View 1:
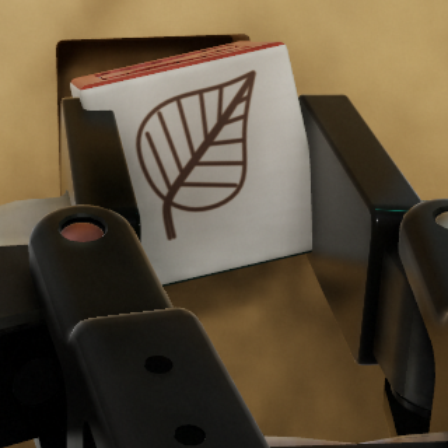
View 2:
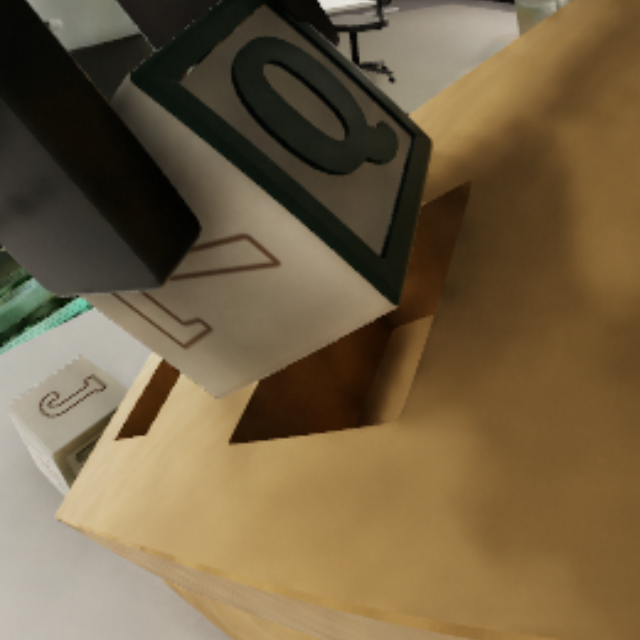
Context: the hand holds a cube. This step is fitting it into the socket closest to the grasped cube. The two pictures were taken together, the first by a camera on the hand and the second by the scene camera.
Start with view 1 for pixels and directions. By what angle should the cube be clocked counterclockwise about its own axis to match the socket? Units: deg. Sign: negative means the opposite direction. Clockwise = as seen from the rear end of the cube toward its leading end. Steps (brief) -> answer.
Across its leading end, its midline runs from [87, 168] to [264, 128]
Matched to the socket, that would run from [85, 151] to [267, 144]
So it's rolled about 11° counterclockwise
Answer: -11
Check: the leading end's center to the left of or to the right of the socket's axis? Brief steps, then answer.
Leading end at [176, 148], socket at [155, 134]
Gap along the axis ≈ 5.4 mm
Pushed straight in, it lands at [172, 145]
Its miss has a component of 16.9 px right
Scale that way ≈ 5.86 px/mm
Offset = 16.9 / 5.86 = 2.9 mm
Answer: Right
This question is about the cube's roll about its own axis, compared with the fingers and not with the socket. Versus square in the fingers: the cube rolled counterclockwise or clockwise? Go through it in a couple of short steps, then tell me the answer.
Across its leading end, its midline runs from [87, 168] to [264, 128]
Square in the fingers, that would run from [85, 150] to [267, 146]
So it's rolled about 11° counterclockwise
Answer: Counterclockwise
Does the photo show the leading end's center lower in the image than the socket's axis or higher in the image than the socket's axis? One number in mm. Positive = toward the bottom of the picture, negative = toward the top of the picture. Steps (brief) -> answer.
Leading end at [176, 148], socket at [155, 134]
Gap along the axis ≈ 5.4 mm
Pushed straight in, it lands at [172, 145]
Its miss has a component of 10.9 px toward the bottom of the picture
Scale that way ≈ 5.87 px/mm
Offset = 10.9 / 5.87 = 1.9 mm
Answer: 1.9
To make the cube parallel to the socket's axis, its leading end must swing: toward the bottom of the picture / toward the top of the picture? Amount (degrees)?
0°
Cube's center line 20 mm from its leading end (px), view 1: [195, 160]
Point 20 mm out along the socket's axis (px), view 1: [168, 144]
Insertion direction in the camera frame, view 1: [0.00, 0.02, 1.00]
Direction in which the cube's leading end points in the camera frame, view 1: [-0.03, 0.01, 1.00]
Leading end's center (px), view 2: [331, 271]
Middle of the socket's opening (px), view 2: [346, 319]
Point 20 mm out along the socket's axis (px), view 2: [219, 217]
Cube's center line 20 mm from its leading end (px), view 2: [203, 161]
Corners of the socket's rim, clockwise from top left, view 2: [316, 263], [473, 176], [398, 421], [225, 446]
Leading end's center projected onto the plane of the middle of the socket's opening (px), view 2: [363, 297]
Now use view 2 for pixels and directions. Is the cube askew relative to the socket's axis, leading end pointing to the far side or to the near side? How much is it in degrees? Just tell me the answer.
1° to the near side
